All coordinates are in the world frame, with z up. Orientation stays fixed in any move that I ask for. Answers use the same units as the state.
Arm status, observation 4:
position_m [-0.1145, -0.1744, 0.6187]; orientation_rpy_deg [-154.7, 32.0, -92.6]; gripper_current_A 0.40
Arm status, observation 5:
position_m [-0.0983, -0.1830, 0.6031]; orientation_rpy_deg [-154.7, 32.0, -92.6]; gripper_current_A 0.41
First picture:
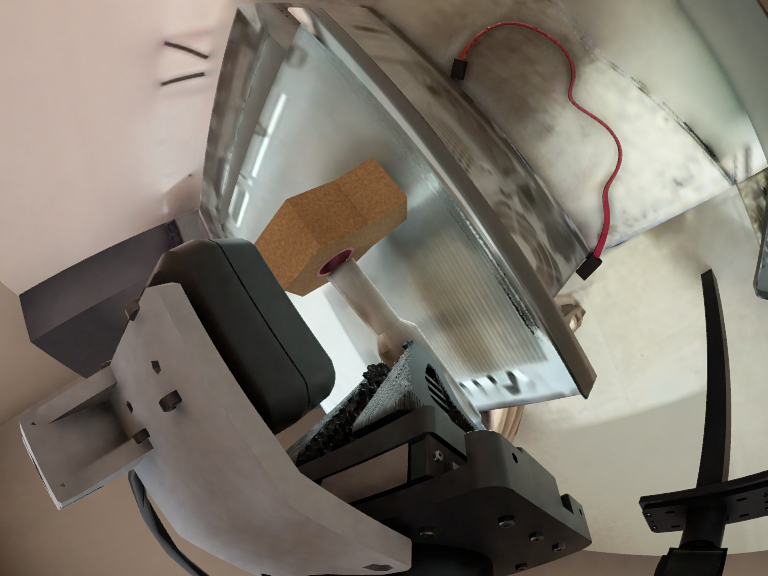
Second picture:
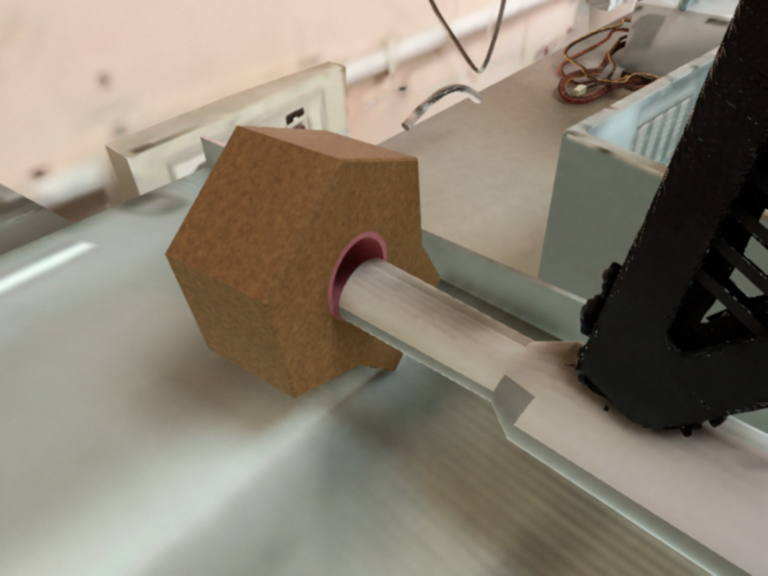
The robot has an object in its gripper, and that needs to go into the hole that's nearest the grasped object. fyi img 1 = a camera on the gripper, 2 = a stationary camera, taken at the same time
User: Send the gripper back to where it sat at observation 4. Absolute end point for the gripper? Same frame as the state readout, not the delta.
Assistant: [-0.1145, -0.1744, 0.6187]
